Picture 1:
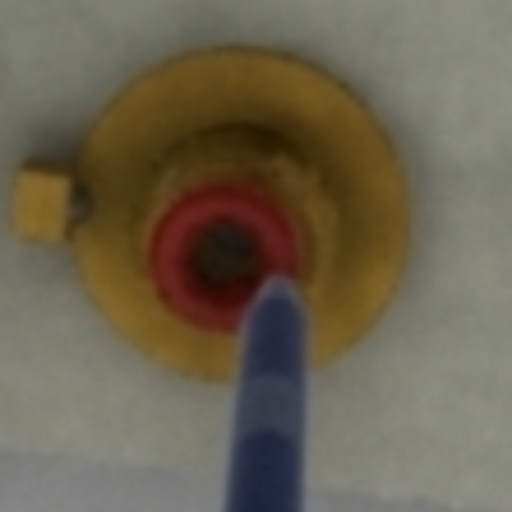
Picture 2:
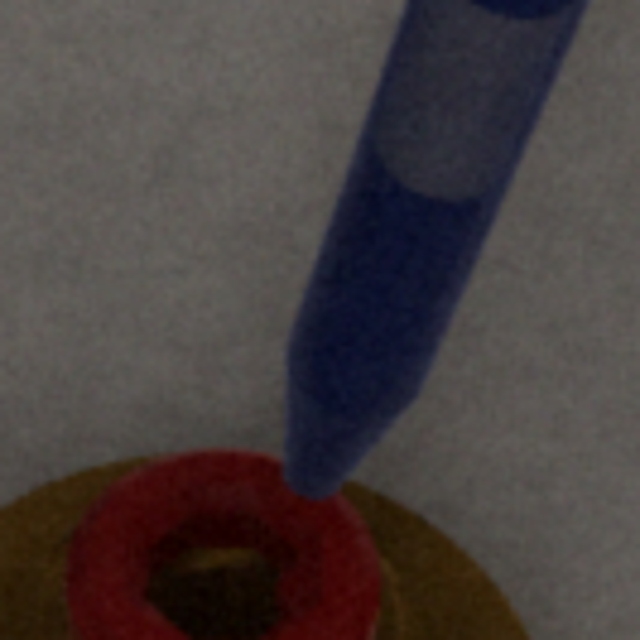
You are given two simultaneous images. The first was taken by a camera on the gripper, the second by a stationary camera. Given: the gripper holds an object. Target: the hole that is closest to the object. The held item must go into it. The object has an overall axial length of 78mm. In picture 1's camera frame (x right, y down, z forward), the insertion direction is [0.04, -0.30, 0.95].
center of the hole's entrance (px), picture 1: (223, 263)
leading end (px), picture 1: (279, 287)
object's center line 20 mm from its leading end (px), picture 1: (273, 365)
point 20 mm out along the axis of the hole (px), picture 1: (203, 312)
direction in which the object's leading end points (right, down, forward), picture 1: [-0.01, -0.44, 0.90]
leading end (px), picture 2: (311, 476)
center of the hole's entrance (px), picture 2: (224, 564)
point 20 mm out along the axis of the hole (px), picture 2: (237, 339)
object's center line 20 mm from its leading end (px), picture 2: (398, 252)
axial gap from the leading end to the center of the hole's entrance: 1.4 mm
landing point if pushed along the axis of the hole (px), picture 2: (309, 490)
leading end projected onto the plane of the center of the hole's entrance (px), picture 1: (279, 283)
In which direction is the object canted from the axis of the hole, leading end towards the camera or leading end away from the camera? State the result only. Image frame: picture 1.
towards
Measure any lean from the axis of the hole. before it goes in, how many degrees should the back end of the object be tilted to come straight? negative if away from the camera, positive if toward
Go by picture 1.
+7°
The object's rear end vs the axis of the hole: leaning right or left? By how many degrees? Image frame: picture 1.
5 degrees right
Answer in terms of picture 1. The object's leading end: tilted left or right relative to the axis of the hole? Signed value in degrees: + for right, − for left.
-5
